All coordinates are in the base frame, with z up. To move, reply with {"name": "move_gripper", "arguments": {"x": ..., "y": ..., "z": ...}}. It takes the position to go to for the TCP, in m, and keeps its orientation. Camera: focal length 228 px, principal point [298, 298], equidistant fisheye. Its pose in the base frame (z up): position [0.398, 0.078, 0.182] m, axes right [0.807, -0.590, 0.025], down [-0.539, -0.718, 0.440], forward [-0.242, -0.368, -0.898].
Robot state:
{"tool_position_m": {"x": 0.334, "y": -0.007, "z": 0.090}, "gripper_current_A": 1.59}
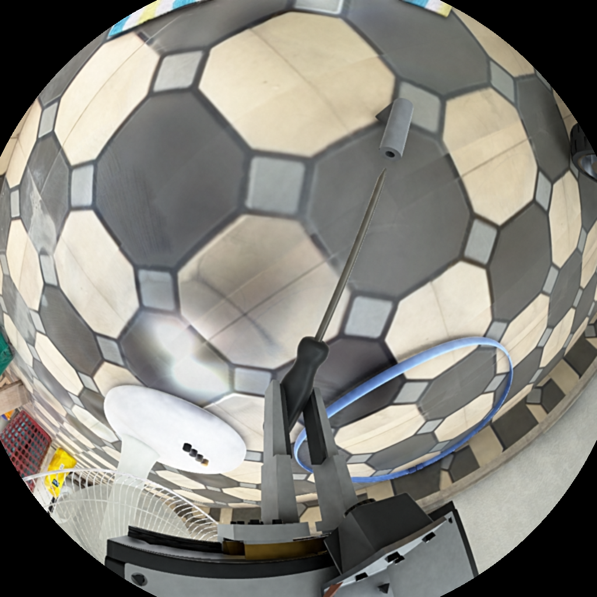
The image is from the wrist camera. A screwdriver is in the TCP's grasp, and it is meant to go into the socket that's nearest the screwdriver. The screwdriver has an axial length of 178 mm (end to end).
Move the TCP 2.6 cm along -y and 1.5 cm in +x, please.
{"name": "move_gripper", "arguments": {"x": 0.349, "y": -0.033, "z": 0.090}}
